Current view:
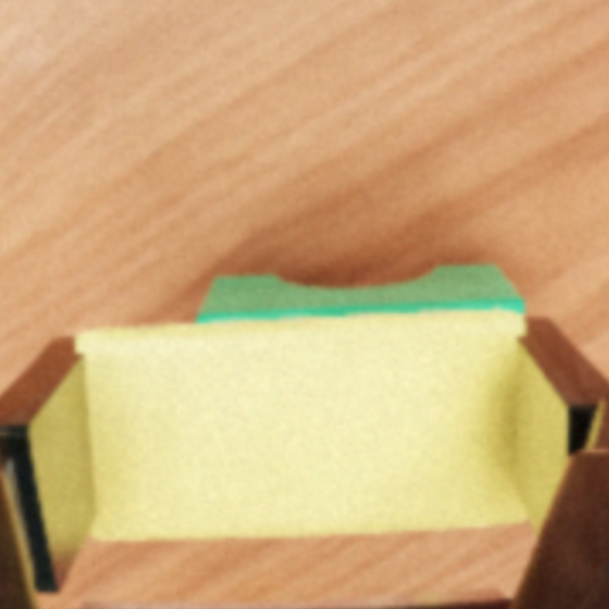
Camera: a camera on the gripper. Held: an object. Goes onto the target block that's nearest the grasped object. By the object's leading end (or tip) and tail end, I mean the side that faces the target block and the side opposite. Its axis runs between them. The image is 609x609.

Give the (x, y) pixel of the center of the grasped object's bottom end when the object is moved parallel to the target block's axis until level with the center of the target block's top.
[307, 344]
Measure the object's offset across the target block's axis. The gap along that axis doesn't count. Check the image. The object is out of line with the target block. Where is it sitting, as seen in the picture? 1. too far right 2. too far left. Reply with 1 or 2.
2
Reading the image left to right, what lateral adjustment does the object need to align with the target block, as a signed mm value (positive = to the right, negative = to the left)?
+10.0 mm
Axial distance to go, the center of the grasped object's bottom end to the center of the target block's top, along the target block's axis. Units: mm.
33.3 mm
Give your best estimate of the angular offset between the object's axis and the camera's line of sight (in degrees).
9°
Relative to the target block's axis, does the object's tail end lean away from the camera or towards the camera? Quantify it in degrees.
towards, 14°
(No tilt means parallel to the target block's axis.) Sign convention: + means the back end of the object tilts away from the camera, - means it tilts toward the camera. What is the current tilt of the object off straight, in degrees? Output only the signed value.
-14
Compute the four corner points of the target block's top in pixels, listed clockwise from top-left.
[192, 314], [527, 297], [523, 445], [207, 461]
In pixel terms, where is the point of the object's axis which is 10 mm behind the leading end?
[302, 426]
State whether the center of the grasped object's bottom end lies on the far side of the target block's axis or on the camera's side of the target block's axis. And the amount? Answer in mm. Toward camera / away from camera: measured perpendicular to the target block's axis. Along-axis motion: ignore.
camera's side, 8.0 mm
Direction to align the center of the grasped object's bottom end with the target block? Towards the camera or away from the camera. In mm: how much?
away, 8.0 mm
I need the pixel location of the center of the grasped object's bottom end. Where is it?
[304, 415]
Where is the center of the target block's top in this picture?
[364, 382]
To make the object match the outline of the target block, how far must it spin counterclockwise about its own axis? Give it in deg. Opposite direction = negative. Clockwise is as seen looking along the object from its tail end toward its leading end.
0
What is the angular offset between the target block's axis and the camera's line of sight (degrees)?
21°
